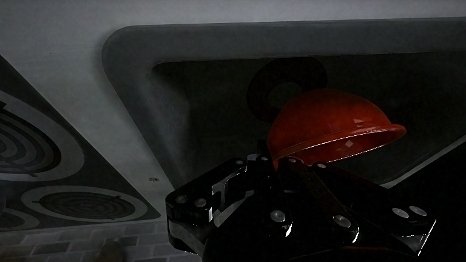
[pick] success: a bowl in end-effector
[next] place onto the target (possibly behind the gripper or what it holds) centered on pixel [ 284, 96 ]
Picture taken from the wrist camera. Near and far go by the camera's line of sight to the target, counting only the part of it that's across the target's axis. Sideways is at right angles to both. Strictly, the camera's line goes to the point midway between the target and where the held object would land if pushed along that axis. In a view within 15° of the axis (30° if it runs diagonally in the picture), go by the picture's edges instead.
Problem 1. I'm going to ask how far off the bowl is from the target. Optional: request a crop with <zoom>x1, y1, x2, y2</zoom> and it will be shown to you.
<zoom>210, 0, 380, 170</zoom>
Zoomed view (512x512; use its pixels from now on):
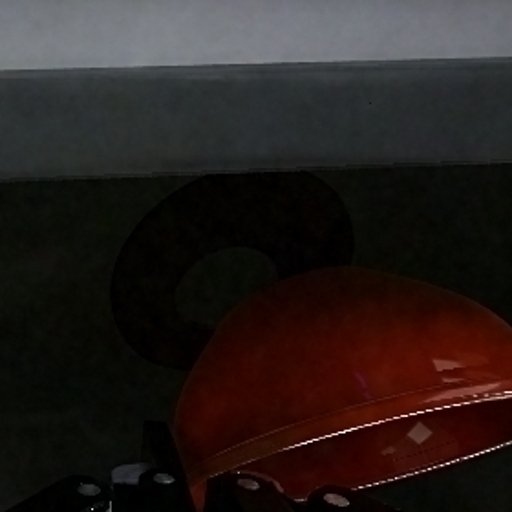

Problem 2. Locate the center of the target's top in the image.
(225, 291)

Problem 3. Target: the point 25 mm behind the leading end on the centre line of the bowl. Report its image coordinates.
(319, 381)

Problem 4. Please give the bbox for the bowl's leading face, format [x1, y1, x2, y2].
[213, 262, 381, 351]

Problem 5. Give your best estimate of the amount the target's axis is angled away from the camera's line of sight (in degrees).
43

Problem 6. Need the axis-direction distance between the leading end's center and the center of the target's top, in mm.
20

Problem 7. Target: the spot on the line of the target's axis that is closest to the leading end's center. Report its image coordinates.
(241, 329)

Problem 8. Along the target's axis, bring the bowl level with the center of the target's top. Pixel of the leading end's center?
(273, 275)

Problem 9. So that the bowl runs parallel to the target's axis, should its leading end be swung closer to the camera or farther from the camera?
farther
